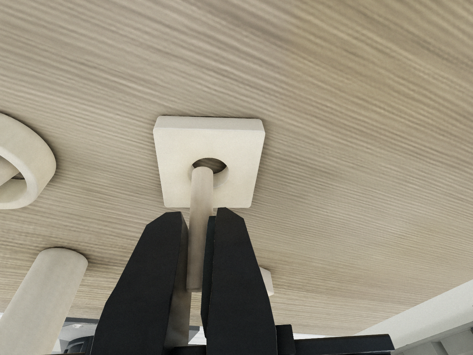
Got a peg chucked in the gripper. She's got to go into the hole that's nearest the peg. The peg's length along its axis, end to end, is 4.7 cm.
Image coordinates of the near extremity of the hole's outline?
(210, 158)
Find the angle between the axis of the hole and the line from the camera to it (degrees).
41
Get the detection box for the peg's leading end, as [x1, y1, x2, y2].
[192, 165, 213, 177]
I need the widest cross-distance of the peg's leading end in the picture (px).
21
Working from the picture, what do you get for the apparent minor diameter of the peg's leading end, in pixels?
12
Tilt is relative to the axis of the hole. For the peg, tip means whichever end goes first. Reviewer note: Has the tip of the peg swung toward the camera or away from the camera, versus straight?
The tip has swung 15° toward the camera.
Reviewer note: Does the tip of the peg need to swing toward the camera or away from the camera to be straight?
The tip needs to swing 15° away from the camera.
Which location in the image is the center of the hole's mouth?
(209, 174)
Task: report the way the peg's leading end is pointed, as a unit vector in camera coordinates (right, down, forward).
[-0.05, -0.84, 0.54]
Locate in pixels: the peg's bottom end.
(202, 171)
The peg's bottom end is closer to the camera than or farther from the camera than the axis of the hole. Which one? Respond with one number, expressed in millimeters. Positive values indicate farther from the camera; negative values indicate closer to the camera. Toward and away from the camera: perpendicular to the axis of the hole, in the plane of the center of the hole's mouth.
-3
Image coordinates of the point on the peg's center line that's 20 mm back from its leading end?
(201, 214)
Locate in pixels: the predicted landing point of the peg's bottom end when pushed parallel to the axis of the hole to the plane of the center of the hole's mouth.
(202, 169)
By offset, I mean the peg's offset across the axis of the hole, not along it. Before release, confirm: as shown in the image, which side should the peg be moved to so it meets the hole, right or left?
Right
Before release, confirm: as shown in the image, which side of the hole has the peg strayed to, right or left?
Left
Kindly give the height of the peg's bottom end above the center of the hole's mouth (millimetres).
2
